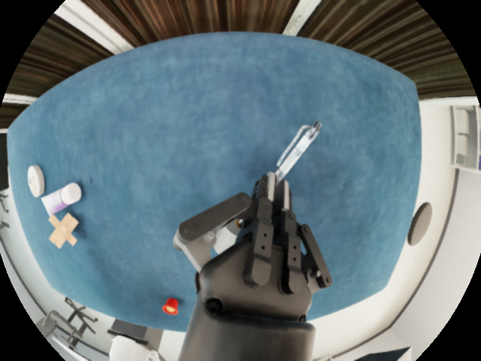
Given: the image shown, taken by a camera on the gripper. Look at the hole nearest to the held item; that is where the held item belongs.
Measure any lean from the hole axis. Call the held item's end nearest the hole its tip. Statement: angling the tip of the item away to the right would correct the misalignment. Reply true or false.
true
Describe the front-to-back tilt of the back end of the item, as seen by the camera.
Leaning toward the camera
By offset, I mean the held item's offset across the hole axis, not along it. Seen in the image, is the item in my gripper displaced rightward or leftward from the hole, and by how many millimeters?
Leftward, 2.6 mm
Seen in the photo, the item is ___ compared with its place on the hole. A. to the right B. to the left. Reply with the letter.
B
